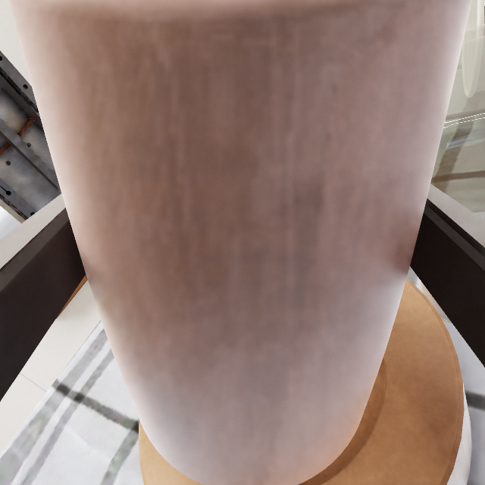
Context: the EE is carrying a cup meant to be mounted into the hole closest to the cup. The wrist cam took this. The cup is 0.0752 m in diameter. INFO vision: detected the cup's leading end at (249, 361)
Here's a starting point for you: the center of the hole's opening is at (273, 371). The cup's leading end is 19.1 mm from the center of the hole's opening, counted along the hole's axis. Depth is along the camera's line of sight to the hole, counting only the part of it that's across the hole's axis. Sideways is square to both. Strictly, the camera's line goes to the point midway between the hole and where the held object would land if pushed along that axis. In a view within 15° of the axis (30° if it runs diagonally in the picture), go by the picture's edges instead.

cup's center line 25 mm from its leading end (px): (248, 316)
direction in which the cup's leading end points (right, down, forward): [0.02, 0.73, 0.68]
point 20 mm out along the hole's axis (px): (250, 346)
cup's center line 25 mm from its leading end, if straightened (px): (212, 322)
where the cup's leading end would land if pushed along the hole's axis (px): (272, 384)
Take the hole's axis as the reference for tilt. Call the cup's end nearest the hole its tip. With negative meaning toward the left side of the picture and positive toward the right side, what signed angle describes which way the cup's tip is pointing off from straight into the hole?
-20°
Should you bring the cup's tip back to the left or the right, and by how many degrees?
The right, 20°
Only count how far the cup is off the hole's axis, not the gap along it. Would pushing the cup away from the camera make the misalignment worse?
No
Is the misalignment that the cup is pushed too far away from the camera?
No
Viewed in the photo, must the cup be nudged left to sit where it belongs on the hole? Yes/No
No
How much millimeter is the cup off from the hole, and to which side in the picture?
4 mm to the left
